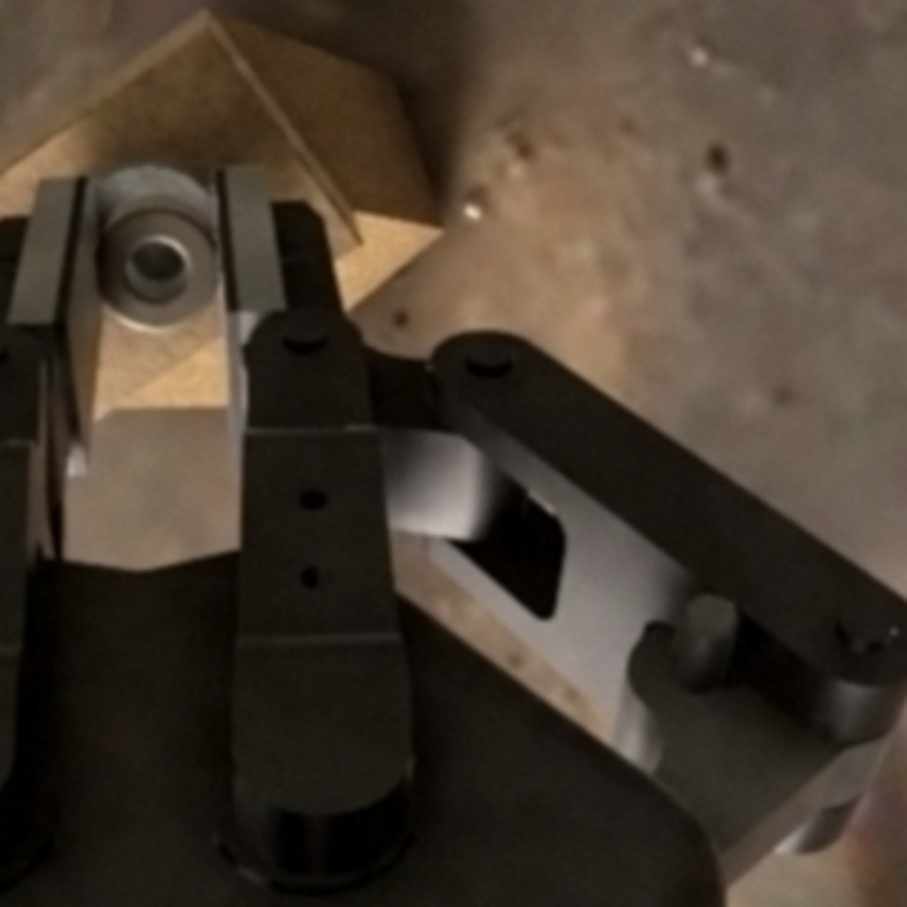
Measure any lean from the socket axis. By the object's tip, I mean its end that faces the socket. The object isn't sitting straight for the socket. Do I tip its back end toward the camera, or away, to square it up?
Away
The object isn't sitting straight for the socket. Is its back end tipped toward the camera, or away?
Toward
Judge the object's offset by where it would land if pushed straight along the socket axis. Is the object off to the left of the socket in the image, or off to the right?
It's off to the right.
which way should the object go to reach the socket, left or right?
left
